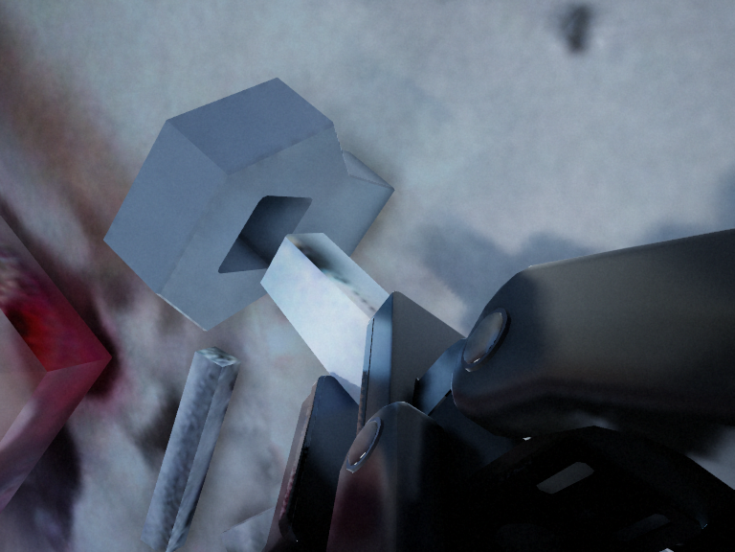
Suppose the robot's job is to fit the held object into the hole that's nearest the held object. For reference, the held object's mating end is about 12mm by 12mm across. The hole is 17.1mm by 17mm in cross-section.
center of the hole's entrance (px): [266, 234]
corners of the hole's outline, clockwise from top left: [262, 195], [314, 197], [270, 268], [215, 274]
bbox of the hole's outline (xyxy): [215, 195, 314, 274]
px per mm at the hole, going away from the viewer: 2.4
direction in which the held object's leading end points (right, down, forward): [-0.64, -0.67, 0.37]
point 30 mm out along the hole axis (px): [385, 342]
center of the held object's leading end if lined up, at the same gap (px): [290, 256]
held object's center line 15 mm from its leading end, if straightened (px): [350, 309]
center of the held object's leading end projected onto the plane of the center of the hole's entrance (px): [267, 233]

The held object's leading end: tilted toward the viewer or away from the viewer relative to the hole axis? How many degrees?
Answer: away, 3°

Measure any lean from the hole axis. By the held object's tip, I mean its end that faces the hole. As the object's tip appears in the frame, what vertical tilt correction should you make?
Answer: Tip tilted down

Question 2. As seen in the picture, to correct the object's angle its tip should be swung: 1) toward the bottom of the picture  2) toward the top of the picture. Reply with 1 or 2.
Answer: 1

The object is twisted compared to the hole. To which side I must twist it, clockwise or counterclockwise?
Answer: Clockwise

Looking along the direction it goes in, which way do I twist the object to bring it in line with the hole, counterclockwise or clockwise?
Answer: Twist it 4° clockwise.

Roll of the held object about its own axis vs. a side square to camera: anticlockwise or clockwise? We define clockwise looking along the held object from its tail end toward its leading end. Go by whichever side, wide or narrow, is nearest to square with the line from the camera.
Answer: anticlockwise

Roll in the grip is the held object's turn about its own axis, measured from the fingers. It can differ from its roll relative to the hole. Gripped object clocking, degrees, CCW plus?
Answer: +5°

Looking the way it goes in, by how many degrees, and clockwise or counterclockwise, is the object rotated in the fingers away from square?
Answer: It's rotated 5° counterclockwise away from square.

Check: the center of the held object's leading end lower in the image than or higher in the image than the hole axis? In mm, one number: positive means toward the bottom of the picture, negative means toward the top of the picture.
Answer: -0.2
